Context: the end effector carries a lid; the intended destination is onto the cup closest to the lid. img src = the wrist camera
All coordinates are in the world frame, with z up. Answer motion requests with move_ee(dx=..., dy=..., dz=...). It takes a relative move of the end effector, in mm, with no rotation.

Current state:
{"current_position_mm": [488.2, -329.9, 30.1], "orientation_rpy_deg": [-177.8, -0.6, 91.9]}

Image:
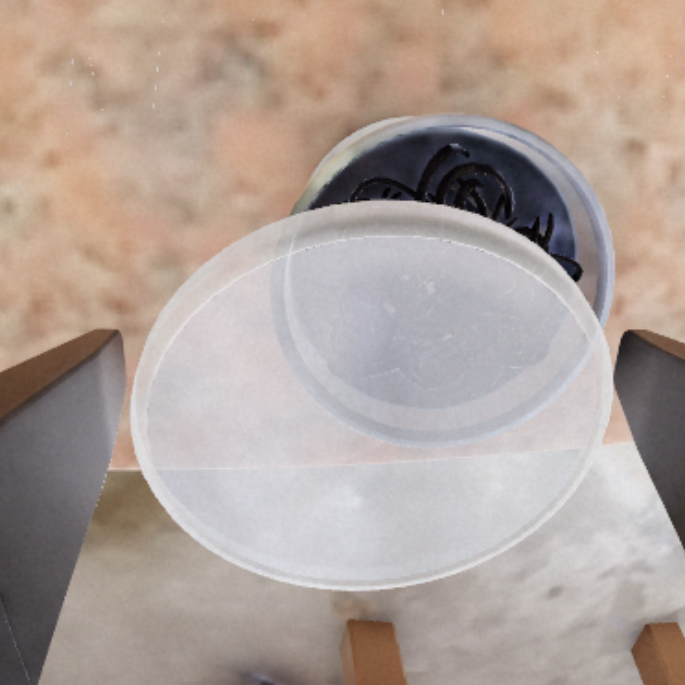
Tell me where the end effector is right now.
[488.2, -329.9, 30.1]
